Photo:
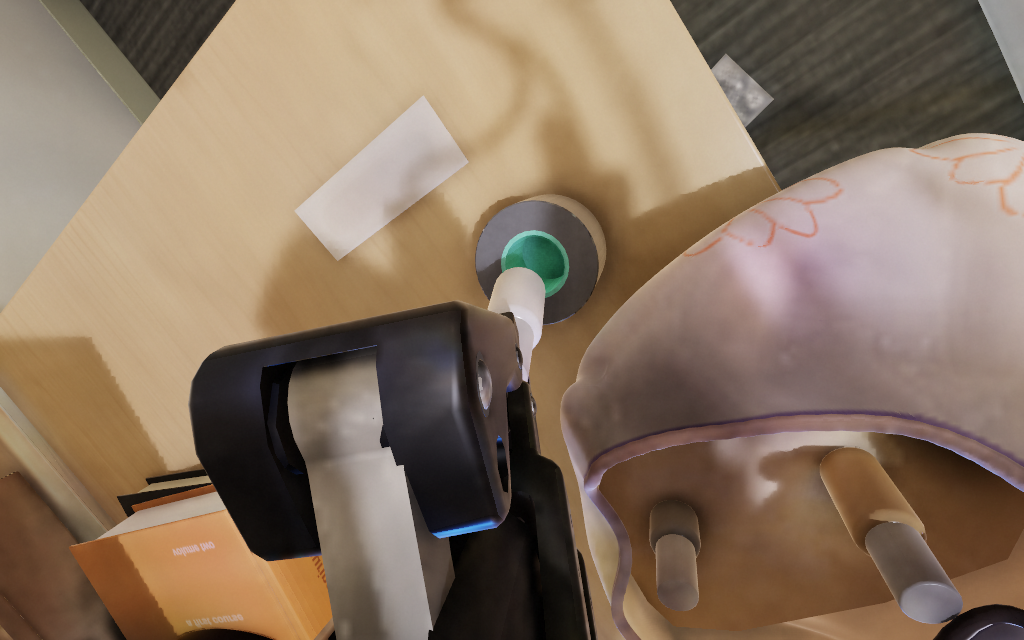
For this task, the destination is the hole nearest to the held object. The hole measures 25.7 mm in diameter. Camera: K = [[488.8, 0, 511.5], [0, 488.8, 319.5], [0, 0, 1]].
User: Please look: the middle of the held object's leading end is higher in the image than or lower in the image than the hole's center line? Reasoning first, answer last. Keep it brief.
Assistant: Leading end at (520, 289), hole at (534, 265)
Gap along the axis ≈ 20.2 mm
Pushed straight in, it lands at (532, 277)
Its miss has a component of 11.9 px down in the image
Scale that way ≈ 2.3 px/mm
Offset = 11.9 / 2.3 = 5.2 mm
Answer: lower

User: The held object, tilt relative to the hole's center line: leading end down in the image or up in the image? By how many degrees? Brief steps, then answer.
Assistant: Leading end at (520, 289)
20 mm back along its center line: (515, 315)
If it were straight, that would be at (505, 303)
The difference has a component of 11.3 px down in the image
At about 2.69 px/mm, that's 11.3 / 2.69 = 4.2 mm
Its back end leans asin(4.2 / 20) = 12° that way, so its leading end points up in the image
Answer: 12 degrees up

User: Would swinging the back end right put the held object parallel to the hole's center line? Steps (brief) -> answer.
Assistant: Leading end at (520, 289)
20 mm back along its center line: (515, 315)
If it were straight, that would be at (505, 303)
The difference has a component of 9.1 px right
At about 2.73 px/mm, that's 9.1 / 2.73 = 3.3 mm
Its back end leans asin(3.3 / 20) = 9° that way, so its leading end points left
Answer: no

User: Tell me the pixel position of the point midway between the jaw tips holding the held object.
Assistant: (491, 352)

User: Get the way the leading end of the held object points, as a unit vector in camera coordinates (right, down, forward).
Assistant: [0.10, -0.51, 0.85]

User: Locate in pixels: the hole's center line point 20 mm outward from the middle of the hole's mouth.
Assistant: (522, 276)

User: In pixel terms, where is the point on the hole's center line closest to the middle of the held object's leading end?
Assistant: (522, 276)

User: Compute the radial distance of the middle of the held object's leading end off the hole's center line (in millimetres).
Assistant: 5.3
